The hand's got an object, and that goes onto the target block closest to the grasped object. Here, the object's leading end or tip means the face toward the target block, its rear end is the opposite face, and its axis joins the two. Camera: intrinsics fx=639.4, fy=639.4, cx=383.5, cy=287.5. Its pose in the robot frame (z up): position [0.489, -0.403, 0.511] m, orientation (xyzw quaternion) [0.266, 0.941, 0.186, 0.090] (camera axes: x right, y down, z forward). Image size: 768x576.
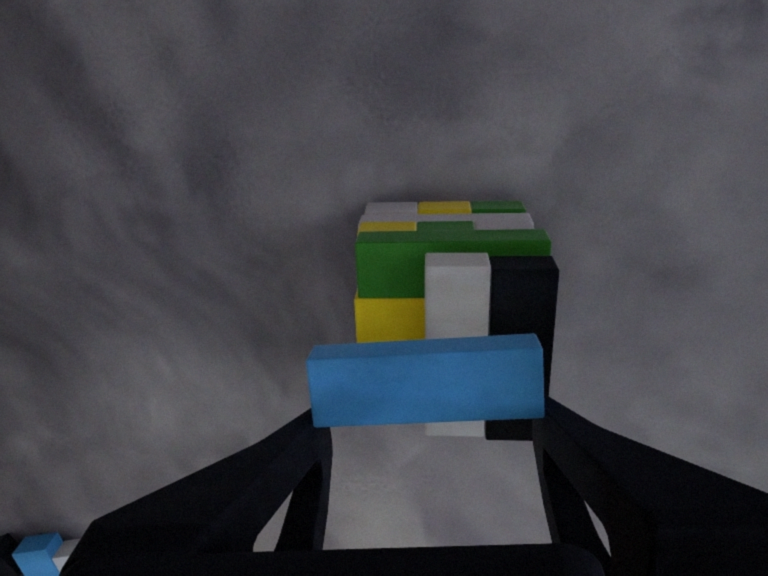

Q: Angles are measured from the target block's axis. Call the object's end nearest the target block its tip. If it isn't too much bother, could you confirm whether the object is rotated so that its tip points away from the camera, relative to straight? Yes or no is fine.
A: Yes

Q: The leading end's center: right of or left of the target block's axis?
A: right

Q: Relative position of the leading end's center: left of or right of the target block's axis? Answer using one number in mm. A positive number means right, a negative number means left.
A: 9.6

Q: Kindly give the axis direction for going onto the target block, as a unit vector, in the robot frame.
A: [0.00, 0.00, -1.00]

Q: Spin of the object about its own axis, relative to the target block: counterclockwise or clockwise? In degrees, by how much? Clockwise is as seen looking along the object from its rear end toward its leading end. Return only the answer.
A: 3° counterclockwise

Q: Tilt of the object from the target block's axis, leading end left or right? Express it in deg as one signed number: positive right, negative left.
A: 1

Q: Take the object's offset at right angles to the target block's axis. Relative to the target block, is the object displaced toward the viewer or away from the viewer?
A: Toward the viewer

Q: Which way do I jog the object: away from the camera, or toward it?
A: away

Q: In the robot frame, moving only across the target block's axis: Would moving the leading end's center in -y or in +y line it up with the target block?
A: -y

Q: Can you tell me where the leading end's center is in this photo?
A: [425, 371]

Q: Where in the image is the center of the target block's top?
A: [390, 325]

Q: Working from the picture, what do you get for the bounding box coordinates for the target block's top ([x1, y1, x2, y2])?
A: [352, 297, 427, 352]

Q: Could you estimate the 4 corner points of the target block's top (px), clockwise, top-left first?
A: [352, 298], [426, 297], [427, 352], [356, 352]

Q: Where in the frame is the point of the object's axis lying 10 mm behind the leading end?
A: [424, 389]

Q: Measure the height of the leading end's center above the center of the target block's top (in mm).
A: 28.7

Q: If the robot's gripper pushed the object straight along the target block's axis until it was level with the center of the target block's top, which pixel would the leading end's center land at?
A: [426, 317]

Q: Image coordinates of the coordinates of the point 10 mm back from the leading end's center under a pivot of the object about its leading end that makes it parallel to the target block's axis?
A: [424, 395]
